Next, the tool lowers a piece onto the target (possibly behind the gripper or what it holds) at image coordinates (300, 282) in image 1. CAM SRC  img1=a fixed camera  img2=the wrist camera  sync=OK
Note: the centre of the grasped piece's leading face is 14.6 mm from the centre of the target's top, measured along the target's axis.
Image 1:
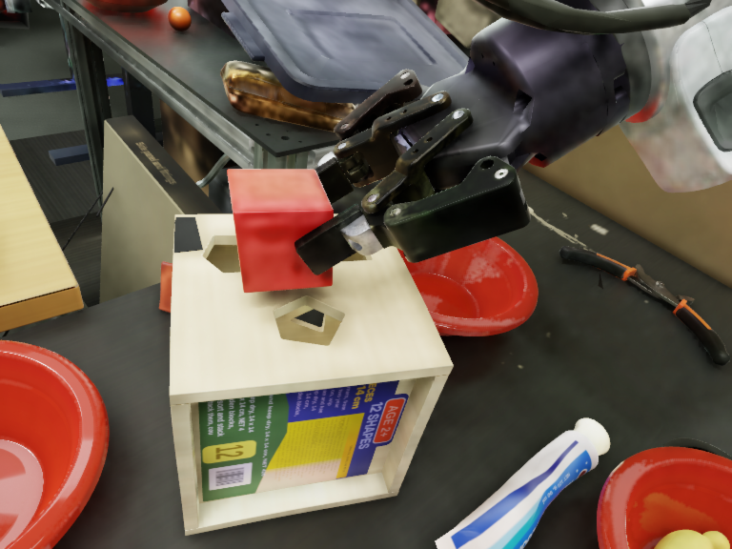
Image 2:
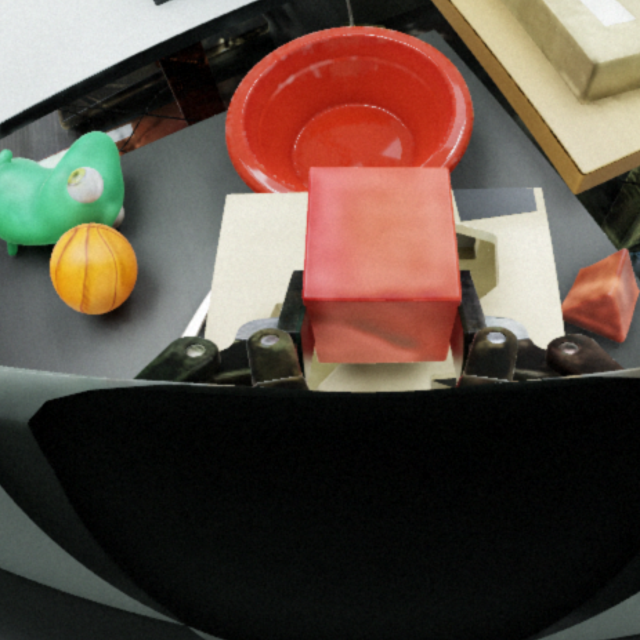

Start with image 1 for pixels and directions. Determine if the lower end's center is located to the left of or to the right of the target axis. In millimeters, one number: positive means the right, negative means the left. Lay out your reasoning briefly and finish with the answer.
Lower end at (282, 263), target at (300, 282)
Gap along the axis ≈ 14.6 mm
Pushed straight on, it lands at (281, 283)
Its miss has a component of 19.1 px to the left
Scale that way ≈ 1.75 px/mm
Offset = 19.1 / 1.75 = 10.9 mm
Final answer: -10.9

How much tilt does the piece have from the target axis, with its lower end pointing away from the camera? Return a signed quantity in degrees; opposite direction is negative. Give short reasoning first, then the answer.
Lower end at (282, 263)
30 mm back along its center line: (285, 218)
If it were straight, that would be at (286, 218)
The difference has a component of 0.1 px nearer to the camera
At about 1.08 px/mm, that's 0.1 / 1.08 = 0.1 mm
Its upper end leans asin(0.1 / 30) = 0° that way
Final answer: 0

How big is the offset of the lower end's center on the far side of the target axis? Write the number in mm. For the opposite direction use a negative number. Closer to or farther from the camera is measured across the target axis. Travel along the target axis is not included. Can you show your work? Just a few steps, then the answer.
Image 1: lower end at (282, 263), target at (300, 282)
Image 2: lower end at (381, 303), target at (382, 344)
Let g be the gap along the axis, d the offset away from image 1's camera, and s the offset to the right in image 1
s ≈ -10.9 mm
In image 1 it looks 9.3 mm out along the axis: 0.76 g + 0.65 d + 0.02 s = 9.3
In image 2 it looks 1.1 mm across the axis (right is positive): 0.95 d - 0.32 s = 1.1
Solving: g = 14.7 mm, d = -2.5 mm
Final answer: -2.5

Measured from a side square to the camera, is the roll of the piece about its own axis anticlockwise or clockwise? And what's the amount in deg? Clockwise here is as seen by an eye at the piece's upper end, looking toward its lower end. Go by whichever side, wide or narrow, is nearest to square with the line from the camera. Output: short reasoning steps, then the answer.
Across its lower end, its midline runs from (239, 266) to (324, 260)
Square to the camera, that would run from (239, 261) to (325, 265)
So it's rolled about 11° anticlockwise
Final answer: anticlockwise, 11 degrees

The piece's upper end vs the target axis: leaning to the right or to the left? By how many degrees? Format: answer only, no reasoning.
left, 1 degree
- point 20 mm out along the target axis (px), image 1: (303, 255)
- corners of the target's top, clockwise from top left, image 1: (172, 213), (381, 212), (457, 365), (168, 396)
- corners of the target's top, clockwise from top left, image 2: (225, 193), (542, 185), (582, 516), (182, 514)
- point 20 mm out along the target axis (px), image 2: (380, 326)
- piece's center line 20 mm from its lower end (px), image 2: (379, 279)
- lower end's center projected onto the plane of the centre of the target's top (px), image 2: (382, 317)
